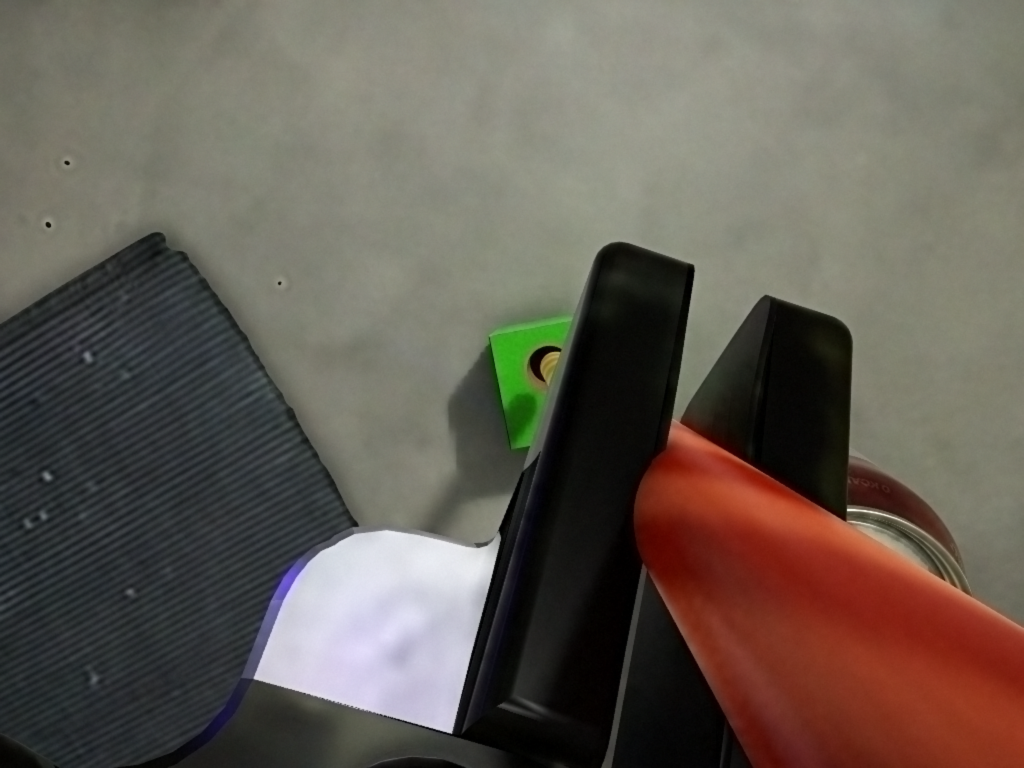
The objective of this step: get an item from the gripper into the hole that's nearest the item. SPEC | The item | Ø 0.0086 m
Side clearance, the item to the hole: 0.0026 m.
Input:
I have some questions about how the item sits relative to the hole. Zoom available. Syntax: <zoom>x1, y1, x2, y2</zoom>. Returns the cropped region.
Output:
<zoom>510, 320, 630, 440</zoom>
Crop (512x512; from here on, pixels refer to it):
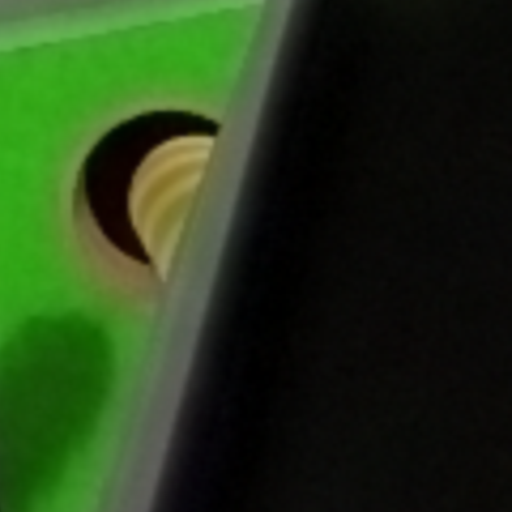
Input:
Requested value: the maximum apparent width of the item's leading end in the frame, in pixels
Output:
134 px
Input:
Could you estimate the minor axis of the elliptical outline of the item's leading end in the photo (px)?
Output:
132 px
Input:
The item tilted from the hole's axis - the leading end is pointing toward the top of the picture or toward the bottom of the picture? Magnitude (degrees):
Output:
Can't tell exactly from this view: somewhere between 13° up and 59° down. A closer look or another angle would help.
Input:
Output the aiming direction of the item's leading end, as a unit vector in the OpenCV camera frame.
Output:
[0.00, -0.07, 1.00]
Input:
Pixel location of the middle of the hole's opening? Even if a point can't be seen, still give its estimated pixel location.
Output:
(169, 207)
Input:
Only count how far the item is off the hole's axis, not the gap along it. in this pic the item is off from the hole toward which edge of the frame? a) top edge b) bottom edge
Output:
a
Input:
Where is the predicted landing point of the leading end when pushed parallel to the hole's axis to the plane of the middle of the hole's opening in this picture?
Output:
(200, 167)
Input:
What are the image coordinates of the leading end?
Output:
(195, 201)
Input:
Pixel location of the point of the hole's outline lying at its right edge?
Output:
(267, 208)
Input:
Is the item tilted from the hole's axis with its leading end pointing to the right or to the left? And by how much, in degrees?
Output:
Unclear from this view: somewhere between 41° left and 30° right. I'd look again from closer, or from another side.
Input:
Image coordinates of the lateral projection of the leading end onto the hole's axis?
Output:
(162, 244)
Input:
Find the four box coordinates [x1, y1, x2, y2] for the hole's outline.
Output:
[72, 110, 267, 303]
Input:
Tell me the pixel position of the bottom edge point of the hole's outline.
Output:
(169, 303)
